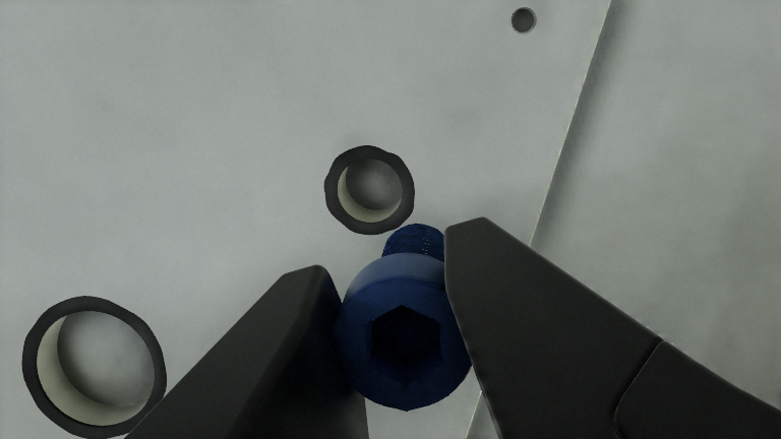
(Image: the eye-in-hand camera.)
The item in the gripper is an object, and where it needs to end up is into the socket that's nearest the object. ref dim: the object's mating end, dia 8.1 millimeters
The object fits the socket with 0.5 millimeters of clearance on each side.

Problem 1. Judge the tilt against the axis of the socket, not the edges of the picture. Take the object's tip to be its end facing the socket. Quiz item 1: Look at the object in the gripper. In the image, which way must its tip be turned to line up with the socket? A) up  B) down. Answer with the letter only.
B
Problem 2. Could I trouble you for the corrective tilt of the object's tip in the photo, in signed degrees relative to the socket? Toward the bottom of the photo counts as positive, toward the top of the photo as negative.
+2.3°
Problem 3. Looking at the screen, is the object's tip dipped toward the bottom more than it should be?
No
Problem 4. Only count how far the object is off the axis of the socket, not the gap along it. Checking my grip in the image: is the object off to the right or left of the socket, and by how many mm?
Right, 8 mm
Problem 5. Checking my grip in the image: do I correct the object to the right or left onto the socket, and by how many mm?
Left, 8 mm
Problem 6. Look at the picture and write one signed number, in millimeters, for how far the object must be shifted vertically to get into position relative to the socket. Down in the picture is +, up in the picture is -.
-4 mm
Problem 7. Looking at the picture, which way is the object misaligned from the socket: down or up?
Down
